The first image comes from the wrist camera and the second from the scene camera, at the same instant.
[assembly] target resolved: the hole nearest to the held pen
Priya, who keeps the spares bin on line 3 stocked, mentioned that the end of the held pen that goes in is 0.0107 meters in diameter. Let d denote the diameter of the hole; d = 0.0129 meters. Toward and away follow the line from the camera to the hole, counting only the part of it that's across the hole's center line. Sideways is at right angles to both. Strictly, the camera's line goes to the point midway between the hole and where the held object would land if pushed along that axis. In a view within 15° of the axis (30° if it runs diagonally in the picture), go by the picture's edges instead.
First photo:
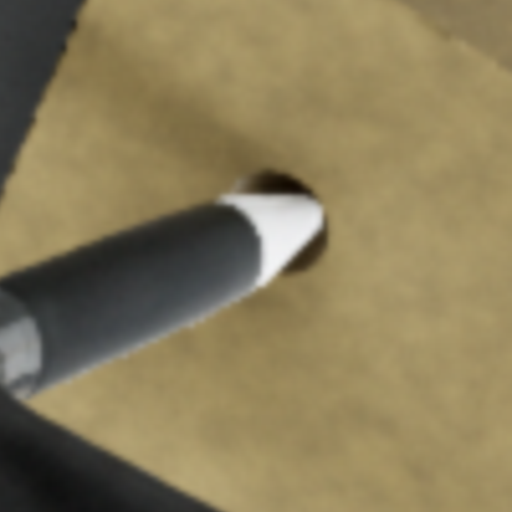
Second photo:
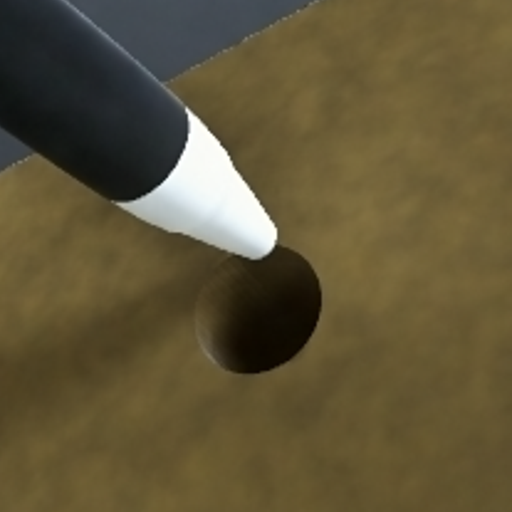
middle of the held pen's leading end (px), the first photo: [308, 213]
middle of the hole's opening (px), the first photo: [276, 222]
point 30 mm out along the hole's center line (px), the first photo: [154, 344]
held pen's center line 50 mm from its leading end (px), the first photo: [24, 332]
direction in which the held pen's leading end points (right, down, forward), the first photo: [0.48, -0.08, 0.87]
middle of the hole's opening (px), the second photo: [256, 307]
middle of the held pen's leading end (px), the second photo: [261, 241]
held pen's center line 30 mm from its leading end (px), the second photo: [49, 76]
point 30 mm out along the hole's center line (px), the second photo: [106, 146]
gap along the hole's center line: 2 mm
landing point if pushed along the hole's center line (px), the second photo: [269, 251]
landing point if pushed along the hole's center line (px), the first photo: [315, 206]
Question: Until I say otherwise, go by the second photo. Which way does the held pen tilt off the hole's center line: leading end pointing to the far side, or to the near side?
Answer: near side
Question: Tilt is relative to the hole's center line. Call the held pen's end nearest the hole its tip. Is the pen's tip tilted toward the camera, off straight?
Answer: Yes.
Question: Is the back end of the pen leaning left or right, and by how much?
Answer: Left, 8°
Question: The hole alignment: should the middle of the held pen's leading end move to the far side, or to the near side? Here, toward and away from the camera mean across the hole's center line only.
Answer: near side
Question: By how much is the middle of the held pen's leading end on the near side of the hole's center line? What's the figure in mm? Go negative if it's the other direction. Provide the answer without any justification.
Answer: -4
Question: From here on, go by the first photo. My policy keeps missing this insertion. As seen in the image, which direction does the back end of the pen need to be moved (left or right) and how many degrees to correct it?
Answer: Right, 12 degrees
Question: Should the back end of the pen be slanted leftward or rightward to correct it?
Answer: It should be slanted rightward.
